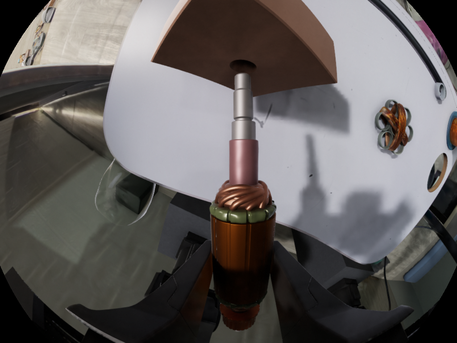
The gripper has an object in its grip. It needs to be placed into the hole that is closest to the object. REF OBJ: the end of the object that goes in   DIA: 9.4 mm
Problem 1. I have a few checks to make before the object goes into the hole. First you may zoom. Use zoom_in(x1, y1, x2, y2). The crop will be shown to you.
zoom_in(170, 30, 310, 170)
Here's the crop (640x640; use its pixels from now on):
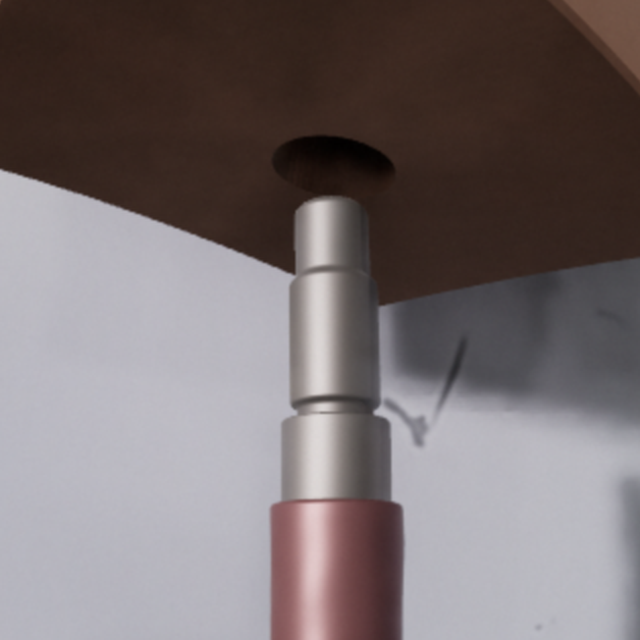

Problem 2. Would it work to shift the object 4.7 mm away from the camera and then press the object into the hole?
No. Tilt the object's back end 8.6 deg left, pivoting on its leading end. Then make that move, and push it straight in.

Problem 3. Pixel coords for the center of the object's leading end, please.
[331, 208]

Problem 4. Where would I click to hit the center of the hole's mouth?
[333, 168]

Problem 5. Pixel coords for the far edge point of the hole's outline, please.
[329, 196]

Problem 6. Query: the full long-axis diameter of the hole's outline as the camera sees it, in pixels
126

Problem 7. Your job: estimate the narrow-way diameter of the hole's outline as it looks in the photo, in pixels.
60

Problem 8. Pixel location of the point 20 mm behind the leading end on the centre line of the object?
[334, 379]

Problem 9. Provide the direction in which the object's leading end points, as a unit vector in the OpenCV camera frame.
[0.00, -1.00, -0.10]

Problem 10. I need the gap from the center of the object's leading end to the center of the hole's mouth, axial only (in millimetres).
8.1

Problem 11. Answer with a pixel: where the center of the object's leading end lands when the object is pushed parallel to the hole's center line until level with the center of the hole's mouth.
[339, 149]
